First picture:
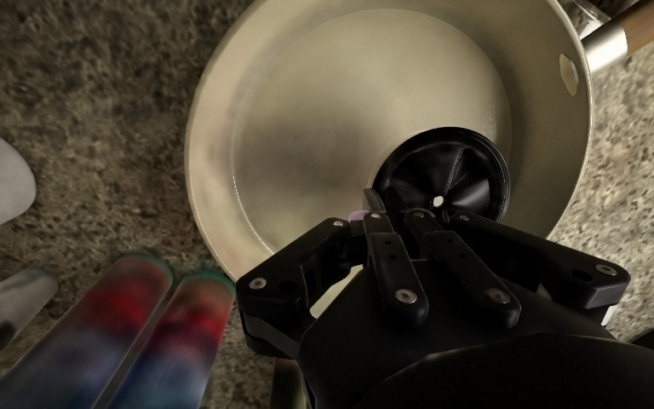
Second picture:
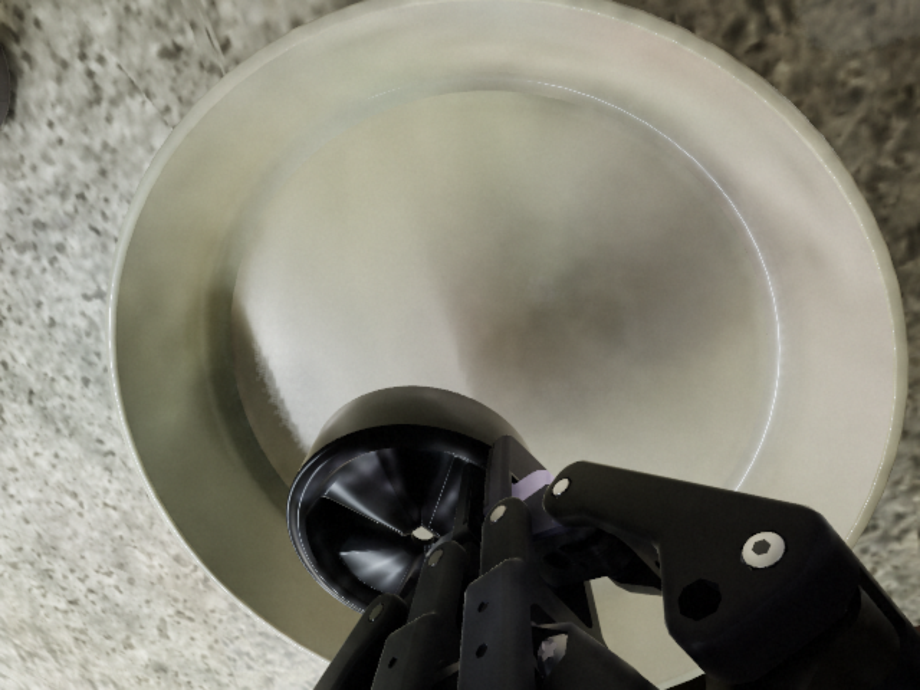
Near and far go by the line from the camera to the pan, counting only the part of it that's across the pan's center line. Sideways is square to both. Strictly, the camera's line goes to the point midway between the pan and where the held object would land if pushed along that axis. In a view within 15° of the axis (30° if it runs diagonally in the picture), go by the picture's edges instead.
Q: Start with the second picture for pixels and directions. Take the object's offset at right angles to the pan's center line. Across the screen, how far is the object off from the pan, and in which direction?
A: 10.2 mm to the left
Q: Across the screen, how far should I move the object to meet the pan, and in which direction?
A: 10.2 mm to the right
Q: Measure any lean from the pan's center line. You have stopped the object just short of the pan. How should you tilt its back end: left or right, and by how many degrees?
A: Left, 5°
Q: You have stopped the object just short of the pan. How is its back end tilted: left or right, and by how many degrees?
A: Right, 5°
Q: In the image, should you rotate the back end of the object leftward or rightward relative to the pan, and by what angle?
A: Leftward, 5°
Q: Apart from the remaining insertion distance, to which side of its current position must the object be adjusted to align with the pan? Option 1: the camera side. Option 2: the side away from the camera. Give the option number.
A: 1
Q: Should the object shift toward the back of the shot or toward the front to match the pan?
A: Toward the front
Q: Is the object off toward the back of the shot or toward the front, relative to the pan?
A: Toward the back
